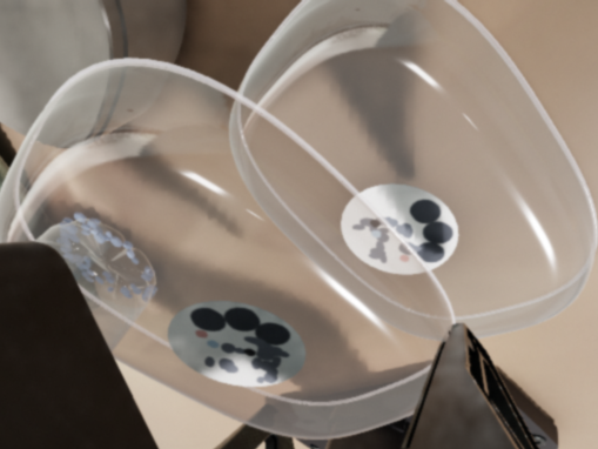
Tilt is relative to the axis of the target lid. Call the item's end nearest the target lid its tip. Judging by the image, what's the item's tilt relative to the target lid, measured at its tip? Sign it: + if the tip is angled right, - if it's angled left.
-12°
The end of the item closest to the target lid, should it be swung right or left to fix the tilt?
It should be swung right.
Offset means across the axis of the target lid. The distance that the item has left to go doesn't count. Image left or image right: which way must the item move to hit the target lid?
Image right
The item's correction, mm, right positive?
35.2 mm
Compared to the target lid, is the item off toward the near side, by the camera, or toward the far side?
Toward the far side, 14.8 mm.
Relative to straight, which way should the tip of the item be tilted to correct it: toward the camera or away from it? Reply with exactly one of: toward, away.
toward
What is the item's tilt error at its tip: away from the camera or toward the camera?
The tip is off by 8° away from the camera.
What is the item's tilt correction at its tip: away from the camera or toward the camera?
The tip needs 8° toward the camera.
